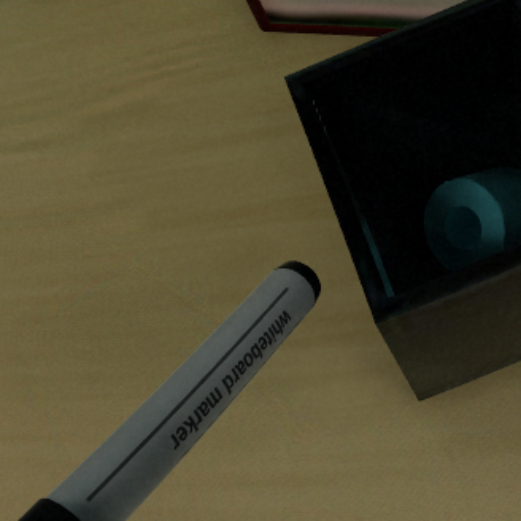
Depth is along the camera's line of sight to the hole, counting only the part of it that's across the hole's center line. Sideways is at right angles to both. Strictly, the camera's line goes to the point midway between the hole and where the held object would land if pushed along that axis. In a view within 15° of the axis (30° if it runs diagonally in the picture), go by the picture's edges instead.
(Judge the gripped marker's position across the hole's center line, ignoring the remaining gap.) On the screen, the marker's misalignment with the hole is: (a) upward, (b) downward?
(a) upward
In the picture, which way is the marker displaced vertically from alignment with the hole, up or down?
Up
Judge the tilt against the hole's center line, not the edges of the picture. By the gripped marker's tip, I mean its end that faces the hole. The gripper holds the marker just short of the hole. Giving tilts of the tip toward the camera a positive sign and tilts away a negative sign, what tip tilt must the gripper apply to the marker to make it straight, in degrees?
+8°
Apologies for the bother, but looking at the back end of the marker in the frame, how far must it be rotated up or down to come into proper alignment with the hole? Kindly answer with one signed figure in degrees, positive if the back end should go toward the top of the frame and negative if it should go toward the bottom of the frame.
+22°
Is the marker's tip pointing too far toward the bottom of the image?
No
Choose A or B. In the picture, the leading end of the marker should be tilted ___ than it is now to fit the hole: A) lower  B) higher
A
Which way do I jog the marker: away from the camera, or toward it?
away
